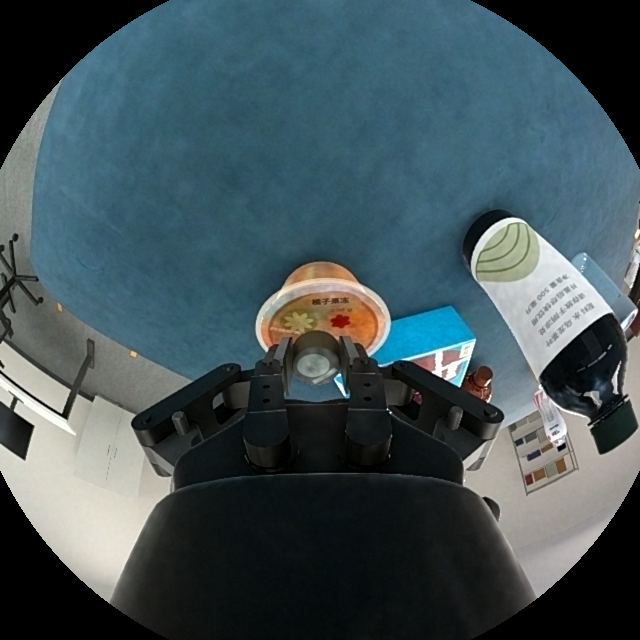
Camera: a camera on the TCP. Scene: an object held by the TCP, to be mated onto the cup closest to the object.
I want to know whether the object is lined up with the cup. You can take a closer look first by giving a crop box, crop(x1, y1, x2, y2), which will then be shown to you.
crop(170, 180, 440, 450)
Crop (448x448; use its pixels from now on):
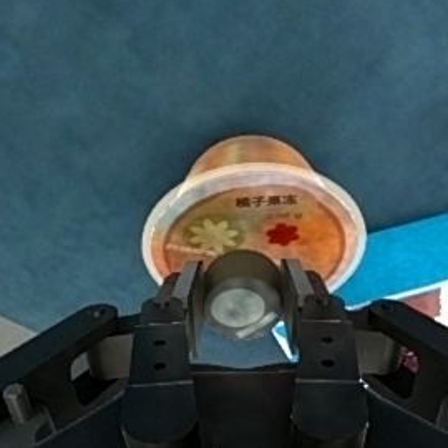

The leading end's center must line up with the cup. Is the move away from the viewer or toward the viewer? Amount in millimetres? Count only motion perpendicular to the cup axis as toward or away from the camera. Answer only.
away, 0.4 mm

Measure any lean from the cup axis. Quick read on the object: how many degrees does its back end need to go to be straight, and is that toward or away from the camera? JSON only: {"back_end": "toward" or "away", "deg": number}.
{"back_end": "away", "deg": 18}

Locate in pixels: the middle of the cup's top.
(252,259)

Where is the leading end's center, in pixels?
(242,282)

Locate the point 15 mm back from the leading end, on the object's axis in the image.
(243,306)

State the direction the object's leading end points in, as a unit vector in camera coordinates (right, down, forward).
[-0.03, -0.48, 0.88]

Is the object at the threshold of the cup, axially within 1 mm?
no

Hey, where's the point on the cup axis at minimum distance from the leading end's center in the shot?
(254,282)

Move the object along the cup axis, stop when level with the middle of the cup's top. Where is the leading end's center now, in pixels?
(241,259)
